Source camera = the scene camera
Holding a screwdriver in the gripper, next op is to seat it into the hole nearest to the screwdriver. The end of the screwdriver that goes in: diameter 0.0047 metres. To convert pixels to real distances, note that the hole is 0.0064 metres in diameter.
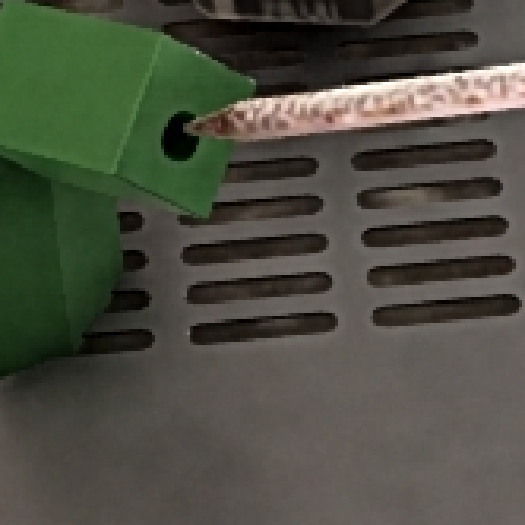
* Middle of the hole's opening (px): [181, 137]
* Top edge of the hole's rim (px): [187, 110]
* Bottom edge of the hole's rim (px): [174, 163]
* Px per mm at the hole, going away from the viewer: 5.7
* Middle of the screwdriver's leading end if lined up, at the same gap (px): [193, 140]
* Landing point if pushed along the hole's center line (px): [175, 125]
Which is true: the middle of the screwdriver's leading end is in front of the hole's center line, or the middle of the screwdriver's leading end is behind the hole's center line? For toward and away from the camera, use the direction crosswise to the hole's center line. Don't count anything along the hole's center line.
In front
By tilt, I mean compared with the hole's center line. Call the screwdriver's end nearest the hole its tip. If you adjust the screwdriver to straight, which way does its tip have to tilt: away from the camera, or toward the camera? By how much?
Away from the camera, 3 degrees
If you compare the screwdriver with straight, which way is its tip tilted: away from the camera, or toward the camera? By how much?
Toward the camera, 3 degrees
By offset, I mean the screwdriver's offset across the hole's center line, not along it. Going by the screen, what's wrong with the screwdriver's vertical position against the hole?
It's high
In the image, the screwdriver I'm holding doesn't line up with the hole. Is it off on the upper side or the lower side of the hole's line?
upper
